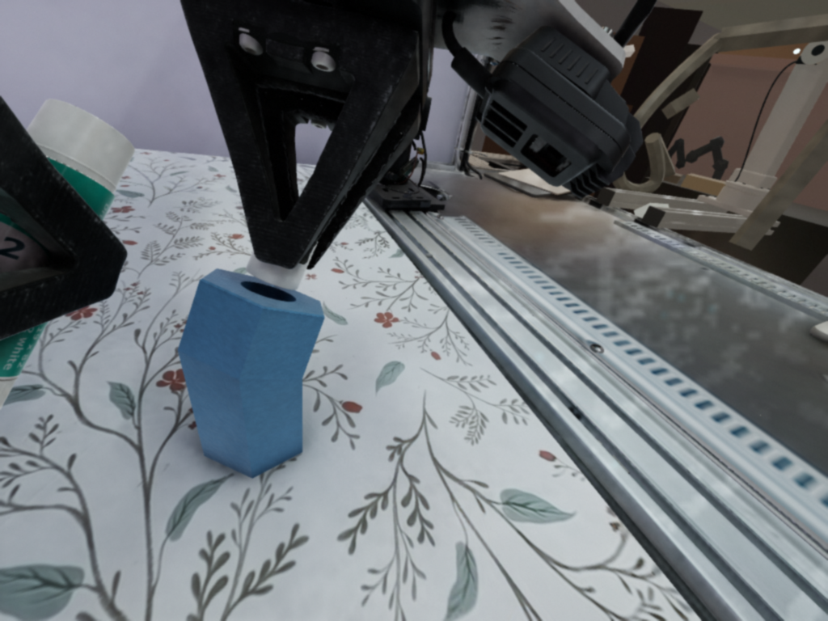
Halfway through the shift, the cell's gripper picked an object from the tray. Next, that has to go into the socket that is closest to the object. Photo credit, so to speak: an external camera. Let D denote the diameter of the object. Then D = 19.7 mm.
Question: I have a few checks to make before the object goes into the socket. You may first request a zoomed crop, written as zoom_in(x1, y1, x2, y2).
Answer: zoom_in(200, 230, 310, 340)
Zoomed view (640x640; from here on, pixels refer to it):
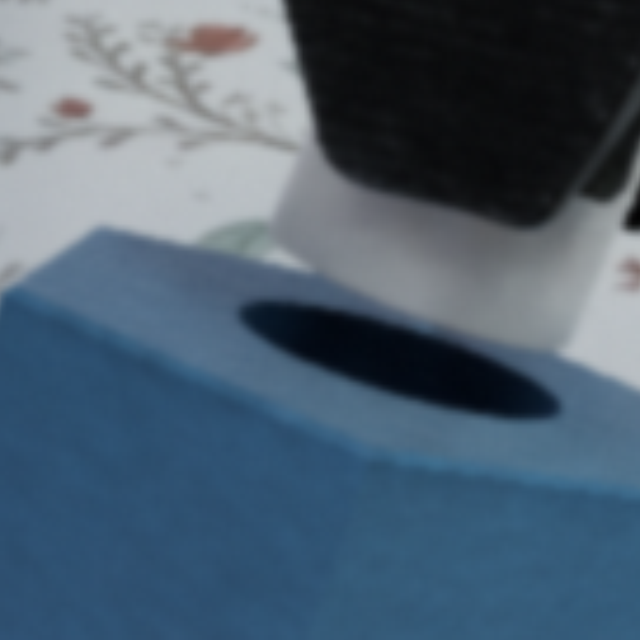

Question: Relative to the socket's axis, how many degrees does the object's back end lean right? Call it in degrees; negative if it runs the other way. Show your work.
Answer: Leading end at [423, 287]
10 mm back along its center line: [481, 148]
If it were straight, that would be at [472, 144]
The difference has a component of 10.1 px right
At about 16.62 px/mm, that's 10.1 / 16.62 = 0.6 mm
Its back end leans asin(0.6 / 10) = 3° that way, so its leading end points left
Final answer: 3

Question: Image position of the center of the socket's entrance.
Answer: [405, 359]

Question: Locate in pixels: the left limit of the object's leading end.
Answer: [267, 227]

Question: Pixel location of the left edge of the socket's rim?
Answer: [239, 308]

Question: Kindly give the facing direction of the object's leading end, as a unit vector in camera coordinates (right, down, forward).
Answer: [-0.43, 0.90, 0.12]

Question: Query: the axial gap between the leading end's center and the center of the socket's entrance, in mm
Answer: 4.9

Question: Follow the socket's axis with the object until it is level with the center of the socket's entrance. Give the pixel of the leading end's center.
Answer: [399, 357]

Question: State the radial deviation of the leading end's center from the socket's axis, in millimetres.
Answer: 0.4
